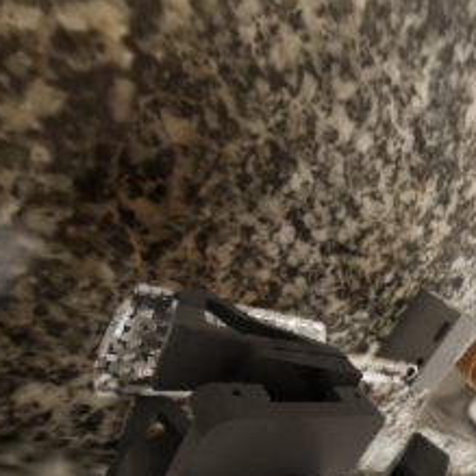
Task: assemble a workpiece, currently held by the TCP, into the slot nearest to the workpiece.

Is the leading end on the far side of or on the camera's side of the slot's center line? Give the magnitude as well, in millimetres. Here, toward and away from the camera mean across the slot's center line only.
Can't tell exactly from this view: probably between 7.0 mm to the camera's side and 2.0 mm to the far side. I'd look again from closer, or from another side.
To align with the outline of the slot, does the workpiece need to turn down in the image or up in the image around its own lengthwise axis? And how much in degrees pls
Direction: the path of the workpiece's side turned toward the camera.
Can't tell exactly from this view: probably between 15 degrees up and 13 degrees down. A closer look or another angle would help.
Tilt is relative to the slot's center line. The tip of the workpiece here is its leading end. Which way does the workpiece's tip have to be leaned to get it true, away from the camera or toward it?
Away
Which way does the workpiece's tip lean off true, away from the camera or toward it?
Toward
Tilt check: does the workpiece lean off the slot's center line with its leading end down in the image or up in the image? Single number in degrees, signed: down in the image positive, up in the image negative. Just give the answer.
-1
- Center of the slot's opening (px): (415, 367)
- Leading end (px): (415, 373)
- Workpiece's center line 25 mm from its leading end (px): (399, 371)
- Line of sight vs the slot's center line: 31 degrees
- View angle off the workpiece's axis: 33 degrees
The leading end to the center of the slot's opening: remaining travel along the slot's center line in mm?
Hard to tell at this size: about 0 to 12 mm. A closer look would help.
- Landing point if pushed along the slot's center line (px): (417, 373)
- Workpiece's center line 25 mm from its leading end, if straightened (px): (400, 370)
